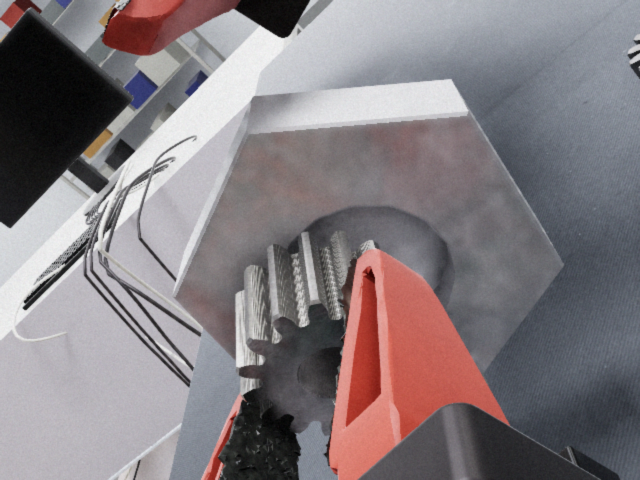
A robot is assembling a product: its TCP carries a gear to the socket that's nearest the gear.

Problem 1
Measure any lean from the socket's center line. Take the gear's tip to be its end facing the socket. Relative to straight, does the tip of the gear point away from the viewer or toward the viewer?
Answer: toward
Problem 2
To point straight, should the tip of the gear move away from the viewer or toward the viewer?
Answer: away
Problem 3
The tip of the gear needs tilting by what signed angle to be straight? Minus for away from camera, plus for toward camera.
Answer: -5°
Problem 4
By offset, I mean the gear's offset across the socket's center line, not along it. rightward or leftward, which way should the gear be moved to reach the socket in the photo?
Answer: rightward
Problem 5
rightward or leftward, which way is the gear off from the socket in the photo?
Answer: leftward
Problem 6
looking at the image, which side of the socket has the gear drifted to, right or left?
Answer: left
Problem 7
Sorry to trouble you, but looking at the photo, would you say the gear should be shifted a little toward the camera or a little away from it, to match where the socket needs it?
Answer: toward
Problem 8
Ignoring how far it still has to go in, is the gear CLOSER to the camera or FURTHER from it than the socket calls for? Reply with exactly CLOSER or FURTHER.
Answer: FURTHER
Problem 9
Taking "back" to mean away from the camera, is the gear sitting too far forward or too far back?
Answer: too far back
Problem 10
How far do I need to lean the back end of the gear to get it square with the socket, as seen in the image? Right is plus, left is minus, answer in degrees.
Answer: -4°
